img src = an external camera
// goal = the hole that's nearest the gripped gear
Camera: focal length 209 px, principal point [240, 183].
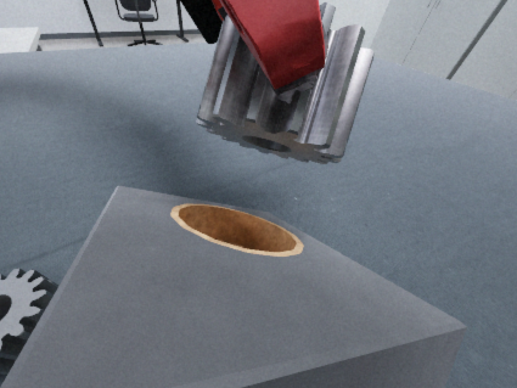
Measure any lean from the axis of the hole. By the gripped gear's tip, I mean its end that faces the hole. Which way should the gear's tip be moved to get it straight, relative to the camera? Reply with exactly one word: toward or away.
away

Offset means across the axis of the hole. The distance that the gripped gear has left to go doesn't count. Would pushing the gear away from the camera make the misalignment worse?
No

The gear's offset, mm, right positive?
1.9 mm

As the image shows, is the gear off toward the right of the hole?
Yes

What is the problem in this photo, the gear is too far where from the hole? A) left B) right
B
